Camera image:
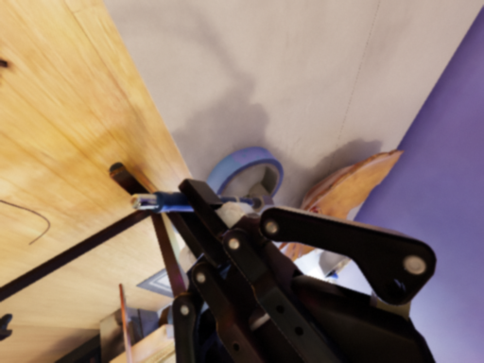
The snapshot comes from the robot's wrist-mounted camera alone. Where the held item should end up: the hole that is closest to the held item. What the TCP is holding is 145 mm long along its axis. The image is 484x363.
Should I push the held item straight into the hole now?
No. Shift the held item 2 mm towards the camera. Then push it straight in.
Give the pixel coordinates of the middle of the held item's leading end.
(253, 202)
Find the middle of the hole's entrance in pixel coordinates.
(255, 203)
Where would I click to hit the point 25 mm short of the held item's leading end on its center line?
(244, 202)
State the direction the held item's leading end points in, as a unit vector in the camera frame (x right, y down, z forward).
[0.39, 0.11, 0.91]
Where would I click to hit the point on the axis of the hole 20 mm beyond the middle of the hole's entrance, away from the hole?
(248, 202)
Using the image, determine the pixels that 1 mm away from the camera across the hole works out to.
0.9
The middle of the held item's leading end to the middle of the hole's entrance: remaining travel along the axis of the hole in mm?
Hard to tell from this far: about 0 to 18 mm. A closer look would help.
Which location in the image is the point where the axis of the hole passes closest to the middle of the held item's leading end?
(255, 203)
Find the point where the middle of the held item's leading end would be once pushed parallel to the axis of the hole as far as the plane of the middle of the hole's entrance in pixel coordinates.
(254, 202)
